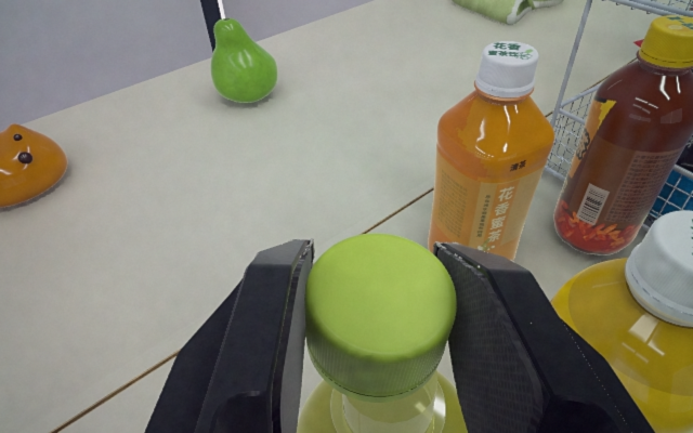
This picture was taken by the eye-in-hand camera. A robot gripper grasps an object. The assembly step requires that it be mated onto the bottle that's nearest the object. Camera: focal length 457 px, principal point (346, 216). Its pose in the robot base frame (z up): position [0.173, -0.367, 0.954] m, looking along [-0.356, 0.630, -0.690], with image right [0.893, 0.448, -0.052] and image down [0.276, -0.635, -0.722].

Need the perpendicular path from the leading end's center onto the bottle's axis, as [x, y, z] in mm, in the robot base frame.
[2.5, 2.9, 0.0]
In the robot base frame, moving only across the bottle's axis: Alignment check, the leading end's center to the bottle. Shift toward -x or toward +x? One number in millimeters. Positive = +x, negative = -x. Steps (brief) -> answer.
Move to the right ≈ 3.4 mm, along [0.92, 0.40, 0.00]
Move away from the viewer ≈ 1.7 mm, along [-0.40, 0.92, 0.00]
x: 3.4 × 0.92 + 1.7 × -0.4 = 2.4 mm
=> 2.4
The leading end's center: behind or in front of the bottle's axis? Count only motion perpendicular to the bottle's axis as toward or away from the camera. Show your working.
Leading end at (374, 335), bottle at (388, 373)
Gap along the axis ≈ 20.2 mm
Pushed straight on, it lands at (374, 379)
Its miss has a component of 6.4 px toward the viewer
Scale that way ≈ 3.8 px/mm
Offset = 6.4 / 3.8 = 1.7 mm
=> in front
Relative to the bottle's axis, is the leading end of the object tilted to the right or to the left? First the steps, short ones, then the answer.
Leading end at (374, 335)
10 mm back along its center line: (377, 310)
If it were straight, that would be at (373, 308)
The difference has a component of 4.2 px to the right
At about 4.98 px/mm, that's 4.2 / 4.98 = 0.8 mm
Its tail end leans asin(0.8 / 10) = 5° that way, so its leading end points to the left
=> left
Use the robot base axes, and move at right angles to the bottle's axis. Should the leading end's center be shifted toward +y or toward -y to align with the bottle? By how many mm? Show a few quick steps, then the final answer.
Move to the right ≈ 3.4 mm, along [0.92, 0.40, 0.00]
Move away from the viewer ≈ 1.7 mm, along [-0.40, 0.92, 0.00]
y: 3.4 × 0.4 + 1.7 × 0.92 = 2.9 mm
=> 2.9 mm +y
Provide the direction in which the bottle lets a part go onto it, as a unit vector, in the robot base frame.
[0.00, 0.00, -1.00]
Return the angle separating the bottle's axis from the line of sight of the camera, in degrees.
27
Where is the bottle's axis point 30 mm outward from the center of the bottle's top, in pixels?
(390, 302)
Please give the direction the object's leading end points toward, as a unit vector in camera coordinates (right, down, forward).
[-0.03, 0.69, 0.72]
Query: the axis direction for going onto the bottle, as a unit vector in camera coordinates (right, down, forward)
[0.05, 0.72, 0.69]
